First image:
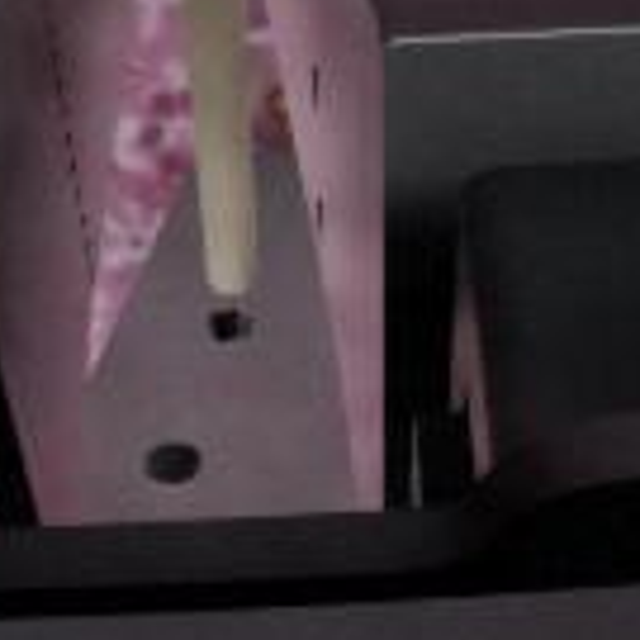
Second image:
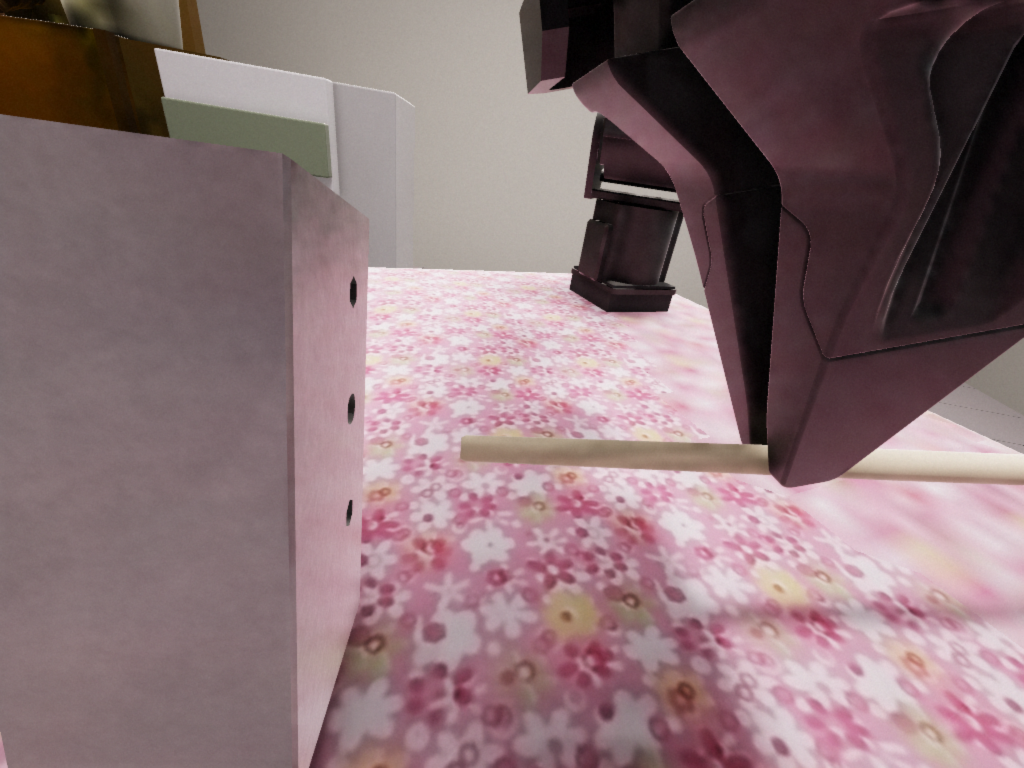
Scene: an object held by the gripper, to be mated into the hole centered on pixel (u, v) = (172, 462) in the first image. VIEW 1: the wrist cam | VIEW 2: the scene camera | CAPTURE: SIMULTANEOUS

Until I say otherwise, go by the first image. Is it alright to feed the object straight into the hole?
Not yet. Move the object 7.2 mm to the left and 1.7 mm toward the viewer. Then slide it straight in.
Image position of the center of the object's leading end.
(232, 280)
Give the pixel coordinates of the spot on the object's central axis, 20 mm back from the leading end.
(220, 97)
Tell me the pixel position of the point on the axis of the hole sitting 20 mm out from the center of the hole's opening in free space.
(153, 299)
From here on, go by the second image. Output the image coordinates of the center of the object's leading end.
(460, 447)
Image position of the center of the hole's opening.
(351, 408)
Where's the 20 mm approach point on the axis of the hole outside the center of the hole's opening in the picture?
(463, 415)
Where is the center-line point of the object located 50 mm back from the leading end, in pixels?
(725, 458)
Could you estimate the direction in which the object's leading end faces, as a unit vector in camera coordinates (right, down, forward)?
[-0.99, -0.06, -0.13]
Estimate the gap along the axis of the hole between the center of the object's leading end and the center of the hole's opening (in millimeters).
19.8 mm
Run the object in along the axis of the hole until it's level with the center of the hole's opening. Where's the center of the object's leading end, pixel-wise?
(341, 442)
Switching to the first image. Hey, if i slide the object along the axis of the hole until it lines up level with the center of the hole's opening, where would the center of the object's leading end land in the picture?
(246, 443)
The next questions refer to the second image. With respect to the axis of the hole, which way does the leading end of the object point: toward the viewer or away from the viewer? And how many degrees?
Away, 1 deg
